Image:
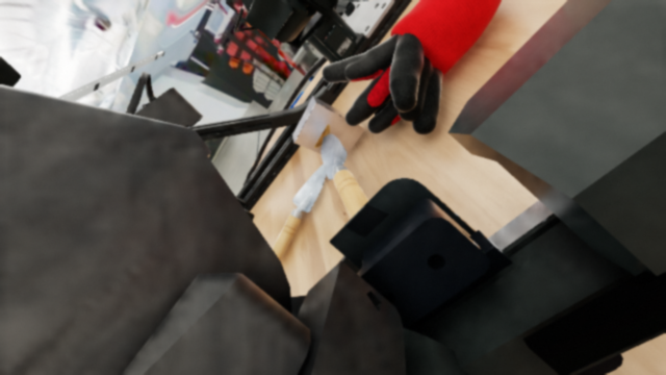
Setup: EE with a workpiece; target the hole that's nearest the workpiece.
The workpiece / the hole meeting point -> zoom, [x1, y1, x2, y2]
[270, 90, 380, 200]
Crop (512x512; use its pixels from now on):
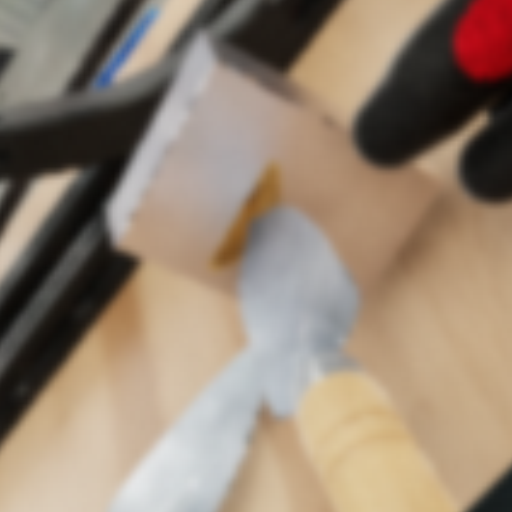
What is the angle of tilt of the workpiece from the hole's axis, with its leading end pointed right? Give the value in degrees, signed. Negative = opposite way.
-3
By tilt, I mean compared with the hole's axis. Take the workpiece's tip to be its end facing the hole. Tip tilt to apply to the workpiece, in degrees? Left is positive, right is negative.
-3°
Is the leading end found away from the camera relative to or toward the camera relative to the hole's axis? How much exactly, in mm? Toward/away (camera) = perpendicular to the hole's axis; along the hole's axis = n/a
toward, 2 mm
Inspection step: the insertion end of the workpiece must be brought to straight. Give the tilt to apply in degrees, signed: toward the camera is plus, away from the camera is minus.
2°
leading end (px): (251, 221)
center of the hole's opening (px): (253, 222)
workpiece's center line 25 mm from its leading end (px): (276, 267)
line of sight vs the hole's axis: 29°
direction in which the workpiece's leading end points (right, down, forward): [-0.25, -0.58, 0.78]
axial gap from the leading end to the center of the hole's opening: 2 mm
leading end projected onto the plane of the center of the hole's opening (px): (249, 217)
